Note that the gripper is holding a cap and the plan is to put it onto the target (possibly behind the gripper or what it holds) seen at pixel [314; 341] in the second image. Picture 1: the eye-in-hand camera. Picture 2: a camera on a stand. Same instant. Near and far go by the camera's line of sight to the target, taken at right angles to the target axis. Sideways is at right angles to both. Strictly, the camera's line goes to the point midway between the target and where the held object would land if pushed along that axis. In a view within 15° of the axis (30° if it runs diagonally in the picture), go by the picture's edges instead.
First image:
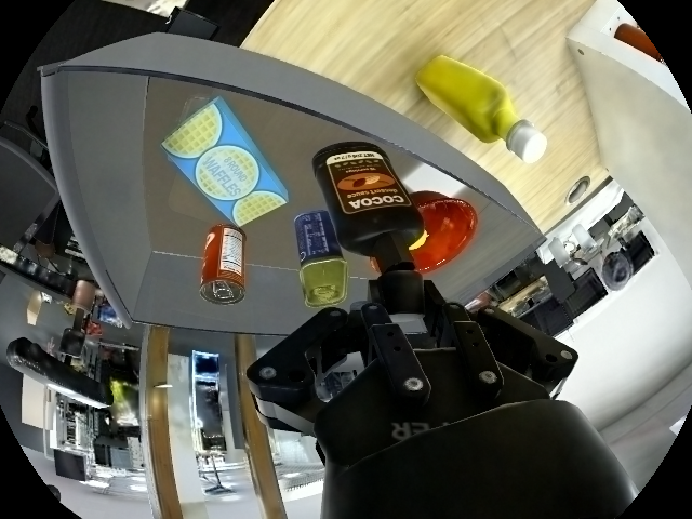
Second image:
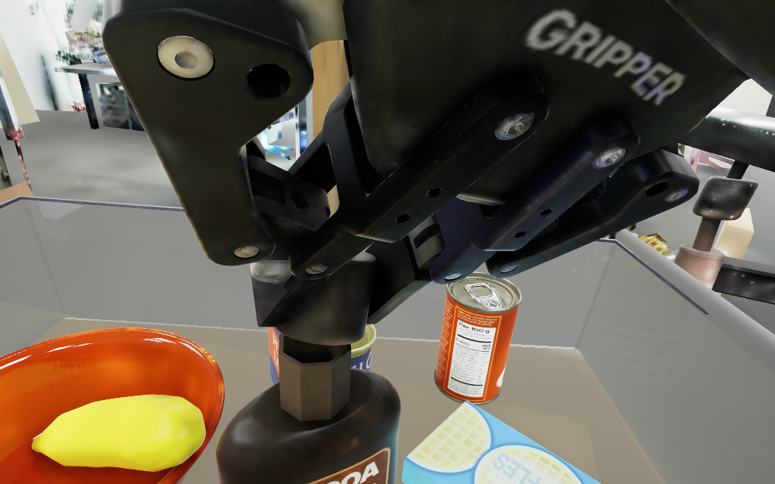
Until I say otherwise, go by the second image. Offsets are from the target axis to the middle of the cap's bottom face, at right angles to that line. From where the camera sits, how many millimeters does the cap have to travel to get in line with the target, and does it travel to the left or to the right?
2 mm, to the left

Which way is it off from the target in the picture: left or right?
Right

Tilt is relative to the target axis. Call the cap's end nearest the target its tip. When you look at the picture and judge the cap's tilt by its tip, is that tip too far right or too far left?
The tip is too far left.

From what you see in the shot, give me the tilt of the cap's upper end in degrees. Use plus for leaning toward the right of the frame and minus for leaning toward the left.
9°

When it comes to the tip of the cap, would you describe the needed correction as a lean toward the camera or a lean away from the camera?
Away
